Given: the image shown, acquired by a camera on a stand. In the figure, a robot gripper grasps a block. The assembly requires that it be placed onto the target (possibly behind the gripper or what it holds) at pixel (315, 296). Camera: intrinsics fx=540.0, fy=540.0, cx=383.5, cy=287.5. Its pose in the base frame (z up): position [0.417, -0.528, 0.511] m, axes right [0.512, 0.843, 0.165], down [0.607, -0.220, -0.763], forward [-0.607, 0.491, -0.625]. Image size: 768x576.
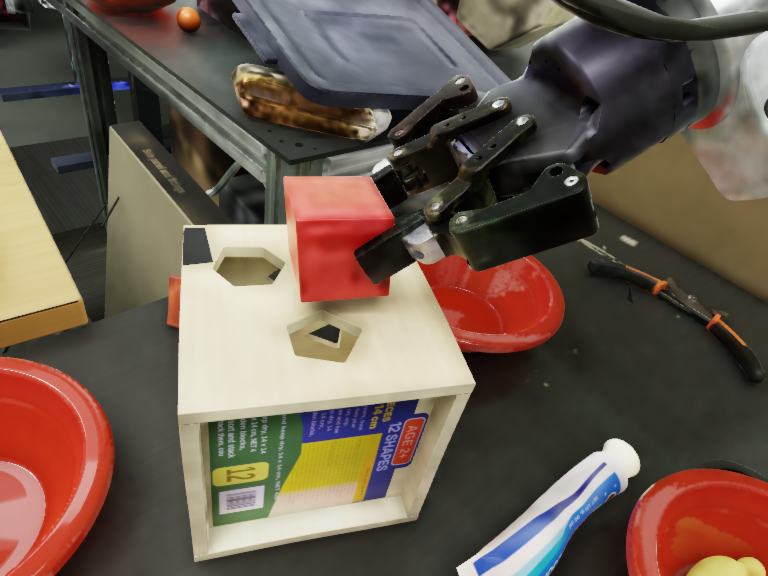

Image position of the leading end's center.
(337, 272)

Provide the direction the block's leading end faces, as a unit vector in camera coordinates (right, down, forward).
[-0.14, 0.76, 0.63]

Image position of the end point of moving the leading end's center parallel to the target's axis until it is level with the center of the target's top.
(334, 293)

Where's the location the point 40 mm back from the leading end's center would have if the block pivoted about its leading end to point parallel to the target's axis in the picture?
(346, 210)

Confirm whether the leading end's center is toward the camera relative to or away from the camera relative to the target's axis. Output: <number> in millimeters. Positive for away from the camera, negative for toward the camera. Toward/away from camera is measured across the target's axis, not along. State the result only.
5

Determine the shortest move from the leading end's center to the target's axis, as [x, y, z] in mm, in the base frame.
[-1.3, -11.1, 0.0]

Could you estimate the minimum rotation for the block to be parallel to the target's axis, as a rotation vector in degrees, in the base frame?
[-1, 0, 0]

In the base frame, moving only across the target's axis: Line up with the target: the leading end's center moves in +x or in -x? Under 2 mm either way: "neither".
neither

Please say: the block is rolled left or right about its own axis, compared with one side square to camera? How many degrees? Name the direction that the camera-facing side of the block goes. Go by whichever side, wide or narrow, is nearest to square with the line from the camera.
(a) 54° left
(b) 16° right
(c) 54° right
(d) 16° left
b

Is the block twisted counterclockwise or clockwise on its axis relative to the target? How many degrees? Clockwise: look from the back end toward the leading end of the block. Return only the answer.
Counterclockwise, 1°

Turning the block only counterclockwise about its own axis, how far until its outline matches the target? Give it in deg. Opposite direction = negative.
-1
